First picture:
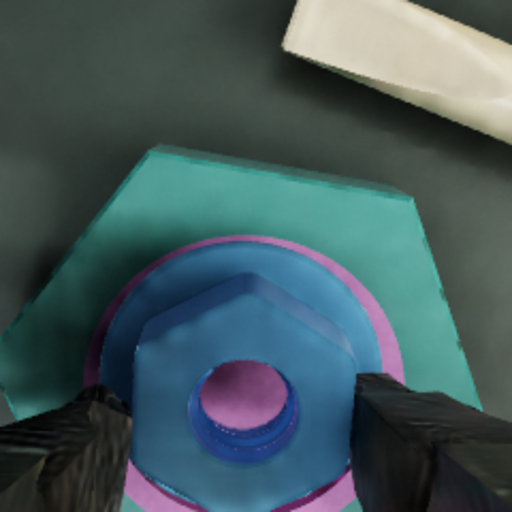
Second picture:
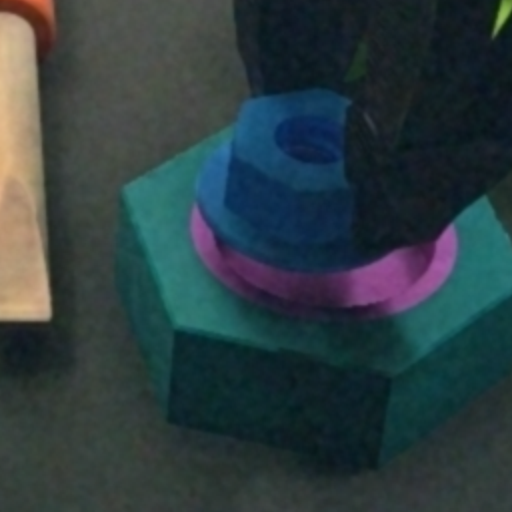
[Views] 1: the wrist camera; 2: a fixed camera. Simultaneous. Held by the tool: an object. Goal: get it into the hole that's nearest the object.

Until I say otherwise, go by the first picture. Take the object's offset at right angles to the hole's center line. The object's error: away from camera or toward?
Toward the camera.
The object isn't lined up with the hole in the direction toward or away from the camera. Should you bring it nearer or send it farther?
Farther
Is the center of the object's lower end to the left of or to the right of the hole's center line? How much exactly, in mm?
left, 0.3 mm
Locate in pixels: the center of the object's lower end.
(243, 377)
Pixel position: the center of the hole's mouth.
(246, 395)
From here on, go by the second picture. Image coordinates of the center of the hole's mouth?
(324, 231)
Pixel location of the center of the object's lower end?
(304, 204)
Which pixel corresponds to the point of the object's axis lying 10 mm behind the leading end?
(311, 154)
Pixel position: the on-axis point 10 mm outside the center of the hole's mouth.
(330, 182)
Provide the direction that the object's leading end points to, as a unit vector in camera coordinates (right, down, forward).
[-0.11, 0.74, 0.66]
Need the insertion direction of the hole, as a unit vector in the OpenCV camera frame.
[-0.09, 0.74, 0.67]
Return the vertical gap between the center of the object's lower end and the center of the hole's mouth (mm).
7.1 mm
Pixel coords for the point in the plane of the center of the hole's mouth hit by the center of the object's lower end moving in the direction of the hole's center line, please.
(300, 239)
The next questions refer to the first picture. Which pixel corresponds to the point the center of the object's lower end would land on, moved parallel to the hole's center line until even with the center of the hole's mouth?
(242, 362)
